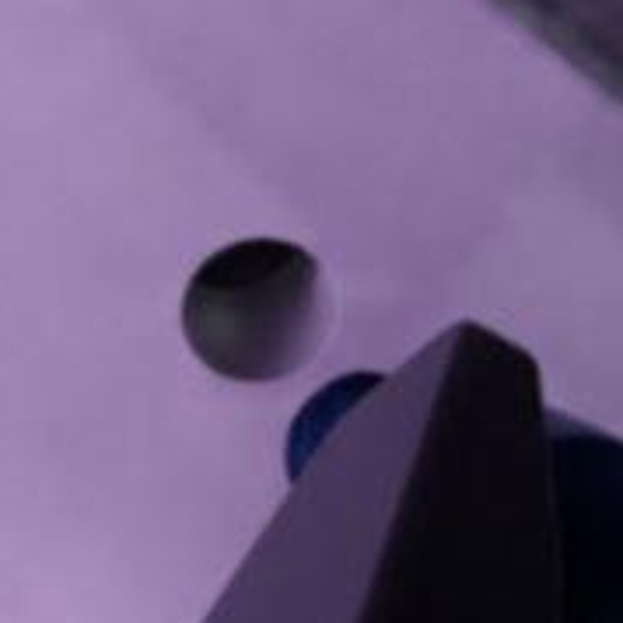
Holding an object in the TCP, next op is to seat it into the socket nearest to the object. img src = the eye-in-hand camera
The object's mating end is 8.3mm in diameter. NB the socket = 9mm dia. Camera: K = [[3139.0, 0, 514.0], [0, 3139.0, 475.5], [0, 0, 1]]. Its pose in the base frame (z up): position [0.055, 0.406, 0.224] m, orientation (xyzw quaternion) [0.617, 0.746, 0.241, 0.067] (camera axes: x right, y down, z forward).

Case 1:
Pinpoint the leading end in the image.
(356, 446)
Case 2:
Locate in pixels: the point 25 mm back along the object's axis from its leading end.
(542, 554)
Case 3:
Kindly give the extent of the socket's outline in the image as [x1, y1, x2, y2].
[184, 240, 336, 381]
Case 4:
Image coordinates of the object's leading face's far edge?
(383, 516)
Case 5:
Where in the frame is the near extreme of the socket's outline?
(237, 244)
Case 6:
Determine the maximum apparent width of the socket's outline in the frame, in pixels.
154 px
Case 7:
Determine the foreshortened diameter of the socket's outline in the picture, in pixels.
139 px
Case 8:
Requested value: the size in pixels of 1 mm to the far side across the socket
15.5
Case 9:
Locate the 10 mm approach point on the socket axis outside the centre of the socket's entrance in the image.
(283, 382)
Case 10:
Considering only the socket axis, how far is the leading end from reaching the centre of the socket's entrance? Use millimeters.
22.3 mm
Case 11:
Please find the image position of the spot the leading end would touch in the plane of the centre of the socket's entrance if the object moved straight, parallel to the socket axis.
(298, 281)
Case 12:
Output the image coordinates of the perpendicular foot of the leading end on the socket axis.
(314, 480)
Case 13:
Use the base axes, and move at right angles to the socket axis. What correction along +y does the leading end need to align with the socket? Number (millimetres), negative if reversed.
-1.8
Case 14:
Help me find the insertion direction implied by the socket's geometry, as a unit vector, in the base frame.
[0.00, 0.00, -1.00]
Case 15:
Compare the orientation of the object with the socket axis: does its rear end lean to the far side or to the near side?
Near side
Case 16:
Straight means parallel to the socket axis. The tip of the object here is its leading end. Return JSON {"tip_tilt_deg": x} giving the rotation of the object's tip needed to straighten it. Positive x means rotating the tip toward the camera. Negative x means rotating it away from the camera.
{"tip_tilt_deg": 9.9}
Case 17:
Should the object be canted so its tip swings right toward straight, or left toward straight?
Right
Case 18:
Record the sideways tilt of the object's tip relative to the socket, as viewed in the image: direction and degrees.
Left, 14.4°
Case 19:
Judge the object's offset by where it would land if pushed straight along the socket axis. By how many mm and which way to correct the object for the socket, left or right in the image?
2.7 mm left
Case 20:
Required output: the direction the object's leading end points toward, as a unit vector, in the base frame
[0.26, -0.14, -0.95]
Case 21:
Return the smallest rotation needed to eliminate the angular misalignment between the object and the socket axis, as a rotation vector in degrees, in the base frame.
[8, 15, 0]
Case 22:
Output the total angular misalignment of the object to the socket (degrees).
17.4 degrees
